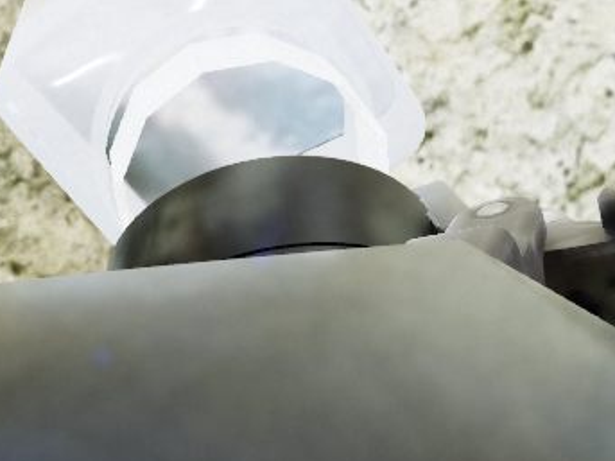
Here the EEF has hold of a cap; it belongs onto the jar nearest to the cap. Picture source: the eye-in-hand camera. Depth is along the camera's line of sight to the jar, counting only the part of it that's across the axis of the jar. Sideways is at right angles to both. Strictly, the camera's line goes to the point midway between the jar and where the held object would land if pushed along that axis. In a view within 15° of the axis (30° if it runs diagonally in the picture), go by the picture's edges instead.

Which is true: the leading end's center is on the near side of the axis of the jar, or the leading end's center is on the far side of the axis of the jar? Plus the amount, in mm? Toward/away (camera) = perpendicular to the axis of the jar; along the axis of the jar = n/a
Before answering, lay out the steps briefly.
Leading end at (273, 273), jar at (255, 190)
Gap along the axis ≈ 12.4 mm
Pushed straight on, it lands at (260, 242)
Its miss has a component of 49.4 px to the far side
Scale that way ≈ 5.45 px/mm
Offset = 49.4 / 5.45 = 9.1 mm
So: 9.1 mm to the far side
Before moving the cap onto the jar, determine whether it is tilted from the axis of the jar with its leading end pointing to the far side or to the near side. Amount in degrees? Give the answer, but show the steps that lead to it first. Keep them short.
If it were straight, the cap would be seen about 28° from end-on
It's seen about 52° from end-on
Its tail end leans 52 - 28 = 24° to the far side, so its leading end points to the near side
So: 24° to the near side
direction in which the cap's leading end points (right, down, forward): [-0.14, -0.82, 0.56]
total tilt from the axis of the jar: 26°
